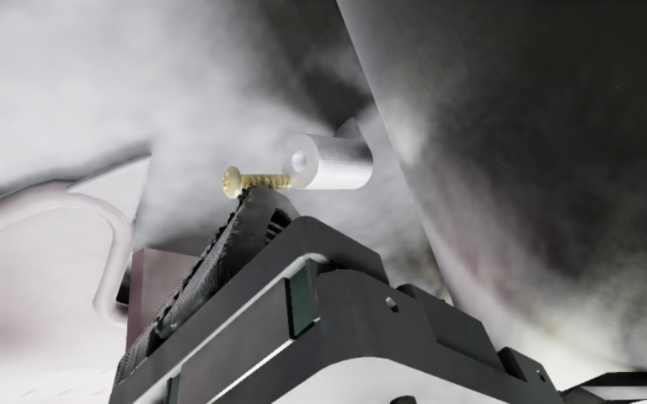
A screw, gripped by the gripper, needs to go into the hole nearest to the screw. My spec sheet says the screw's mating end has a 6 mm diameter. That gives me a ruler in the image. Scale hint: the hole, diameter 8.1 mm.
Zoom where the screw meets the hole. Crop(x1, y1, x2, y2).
crop(220, 120, 320, 220)
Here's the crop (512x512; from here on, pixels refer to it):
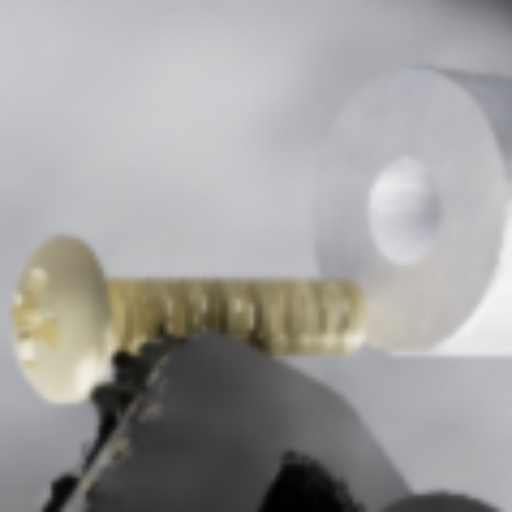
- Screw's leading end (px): (344, 316)
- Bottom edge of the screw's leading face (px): (344, 354)
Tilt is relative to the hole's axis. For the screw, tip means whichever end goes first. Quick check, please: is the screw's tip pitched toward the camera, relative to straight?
Yes
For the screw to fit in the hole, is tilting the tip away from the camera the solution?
Yes
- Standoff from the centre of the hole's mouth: 0.4 mm
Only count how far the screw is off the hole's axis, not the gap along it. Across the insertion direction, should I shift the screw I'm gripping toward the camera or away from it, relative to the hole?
I should shift it toward the camera.
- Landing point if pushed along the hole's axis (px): (349, 316)
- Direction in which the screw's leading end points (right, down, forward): [0.75, -0.04, 0.66]
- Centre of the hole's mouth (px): (404, 211)
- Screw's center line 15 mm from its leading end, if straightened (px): (195, 315)
